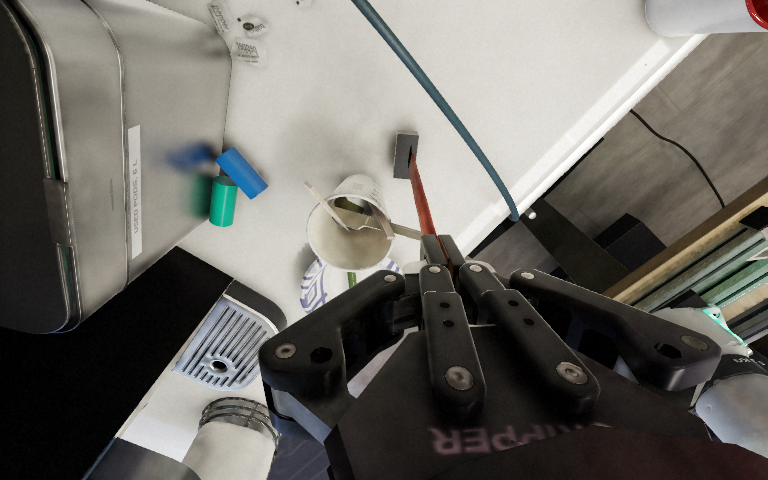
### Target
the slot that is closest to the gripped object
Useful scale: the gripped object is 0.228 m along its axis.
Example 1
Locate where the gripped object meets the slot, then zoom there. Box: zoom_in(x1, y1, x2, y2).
zoom_in(370, 120, 470, 220)
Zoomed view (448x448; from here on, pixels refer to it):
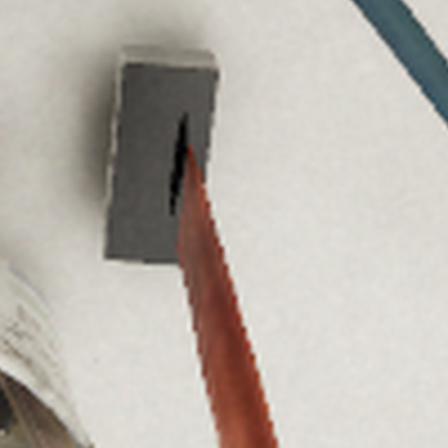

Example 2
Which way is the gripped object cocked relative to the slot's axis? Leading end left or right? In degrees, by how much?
Left, 0.5 degrees

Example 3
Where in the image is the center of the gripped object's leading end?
(183, 196)

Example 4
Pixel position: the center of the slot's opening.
(179, 166)

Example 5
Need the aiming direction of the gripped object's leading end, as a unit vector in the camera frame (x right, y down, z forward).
[0.01, -0.46, 0.89]

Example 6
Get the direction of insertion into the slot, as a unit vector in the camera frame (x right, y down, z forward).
[0.02, -0.47, 0.88]

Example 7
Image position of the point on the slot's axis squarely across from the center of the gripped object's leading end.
(184, 190)

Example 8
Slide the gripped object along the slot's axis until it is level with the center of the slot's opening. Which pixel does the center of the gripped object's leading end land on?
(178, 172)

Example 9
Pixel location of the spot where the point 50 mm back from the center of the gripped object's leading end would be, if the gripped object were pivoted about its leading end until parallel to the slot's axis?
(196, 257)
